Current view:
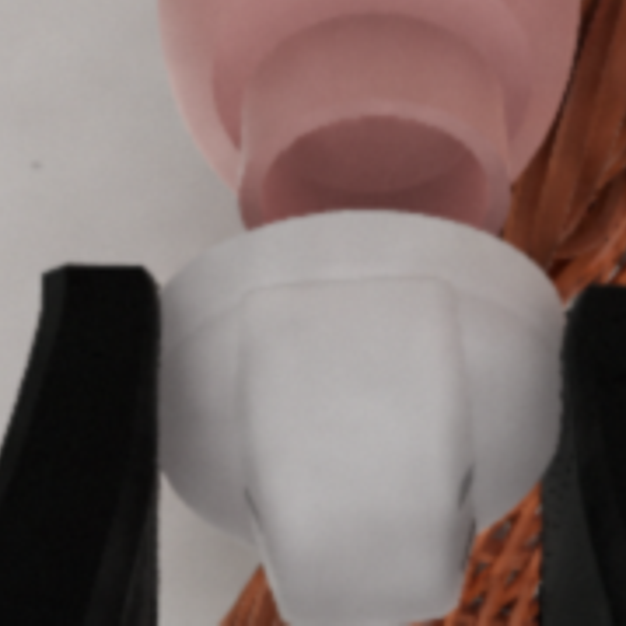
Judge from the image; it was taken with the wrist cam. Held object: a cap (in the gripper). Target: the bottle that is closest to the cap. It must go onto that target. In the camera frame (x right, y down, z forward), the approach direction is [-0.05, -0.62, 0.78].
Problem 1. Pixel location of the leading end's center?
[355, 332]
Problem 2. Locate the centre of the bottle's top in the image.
[374, 200]
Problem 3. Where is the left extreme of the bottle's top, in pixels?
[236, 203]
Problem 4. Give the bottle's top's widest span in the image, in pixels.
274 px
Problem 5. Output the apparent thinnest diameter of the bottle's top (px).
193 px
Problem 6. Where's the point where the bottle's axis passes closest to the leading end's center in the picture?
[376, 297]
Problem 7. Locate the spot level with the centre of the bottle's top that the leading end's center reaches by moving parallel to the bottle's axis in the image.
[354, 234]
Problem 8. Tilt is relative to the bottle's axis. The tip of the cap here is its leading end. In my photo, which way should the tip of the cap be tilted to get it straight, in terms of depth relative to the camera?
Away from the camera
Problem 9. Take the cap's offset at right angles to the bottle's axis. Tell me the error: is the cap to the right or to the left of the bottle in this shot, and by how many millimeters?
To the left, 1 millimeter
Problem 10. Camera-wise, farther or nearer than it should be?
Farther
